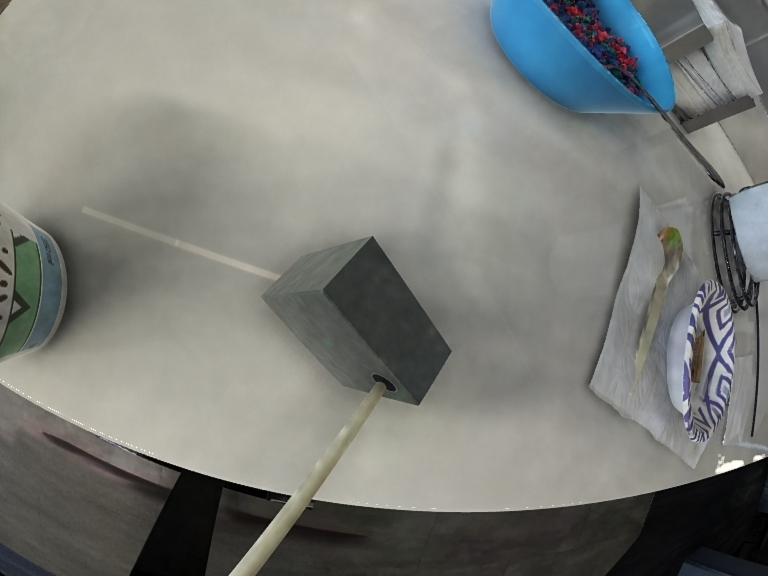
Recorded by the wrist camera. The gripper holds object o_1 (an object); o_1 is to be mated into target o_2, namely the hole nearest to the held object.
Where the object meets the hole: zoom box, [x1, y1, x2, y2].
[320, 360, 420, 460]
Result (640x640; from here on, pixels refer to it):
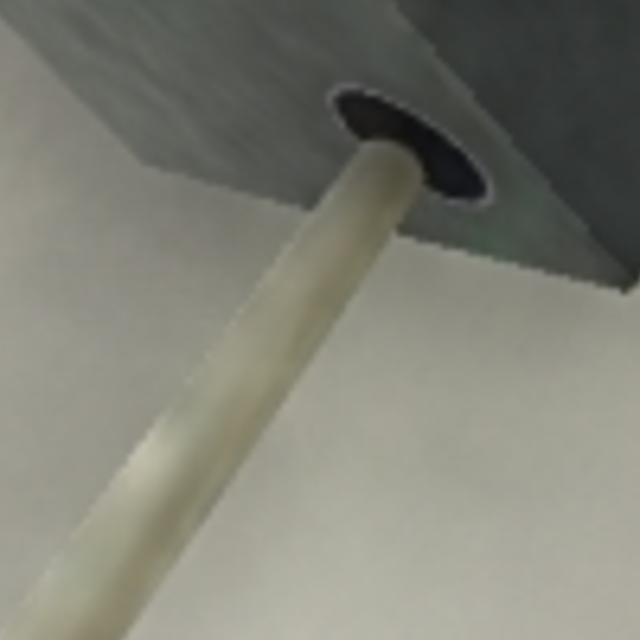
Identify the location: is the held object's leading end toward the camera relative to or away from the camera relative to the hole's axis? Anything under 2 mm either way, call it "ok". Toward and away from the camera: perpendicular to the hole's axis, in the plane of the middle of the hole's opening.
ok
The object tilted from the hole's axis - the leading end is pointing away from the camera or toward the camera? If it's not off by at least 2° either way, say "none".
away
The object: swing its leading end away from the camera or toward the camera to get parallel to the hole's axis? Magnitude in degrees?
toward, 10°
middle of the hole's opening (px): (410, 147)
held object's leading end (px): (399, 155)
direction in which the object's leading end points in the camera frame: [0.49, -0.57, 0.66]
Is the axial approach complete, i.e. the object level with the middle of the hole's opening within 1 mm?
yes
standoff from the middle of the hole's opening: 0.7 mm
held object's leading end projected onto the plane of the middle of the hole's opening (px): (407, 144)
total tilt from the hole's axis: 10°
